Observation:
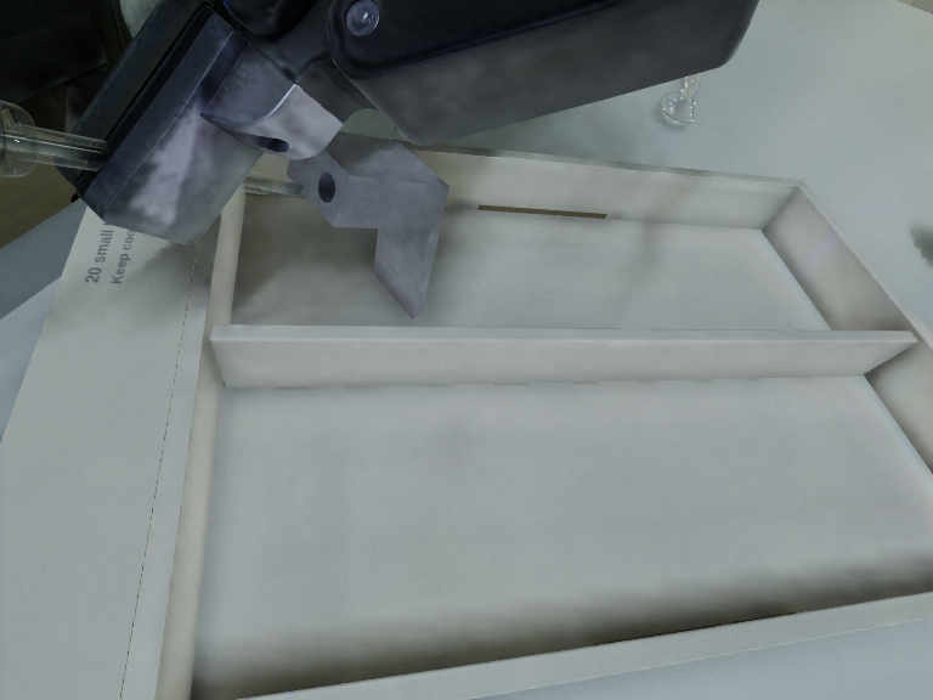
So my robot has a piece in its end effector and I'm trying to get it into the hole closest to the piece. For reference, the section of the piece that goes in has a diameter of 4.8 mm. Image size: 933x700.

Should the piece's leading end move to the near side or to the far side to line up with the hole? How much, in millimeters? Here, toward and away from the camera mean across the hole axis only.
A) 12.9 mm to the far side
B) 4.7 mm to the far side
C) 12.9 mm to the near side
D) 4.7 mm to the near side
D

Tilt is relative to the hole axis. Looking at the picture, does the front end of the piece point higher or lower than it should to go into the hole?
lower

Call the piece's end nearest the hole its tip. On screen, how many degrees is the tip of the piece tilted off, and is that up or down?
3°, down

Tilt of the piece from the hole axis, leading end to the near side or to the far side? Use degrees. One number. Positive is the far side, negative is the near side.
20

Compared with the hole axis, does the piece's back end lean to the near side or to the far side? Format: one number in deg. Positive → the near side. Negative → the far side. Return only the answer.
20

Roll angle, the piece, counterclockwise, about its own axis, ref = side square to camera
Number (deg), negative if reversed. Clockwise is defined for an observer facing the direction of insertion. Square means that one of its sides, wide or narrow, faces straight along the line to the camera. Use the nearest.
-25
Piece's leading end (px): [301, 190]
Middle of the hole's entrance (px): [326, 187]
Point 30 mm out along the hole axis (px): [203, 176]
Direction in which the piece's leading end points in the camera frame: [0.36, -0.16, 0.92]
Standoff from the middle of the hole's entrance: 4.2 mm
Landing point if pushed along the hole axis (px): [315, 191]
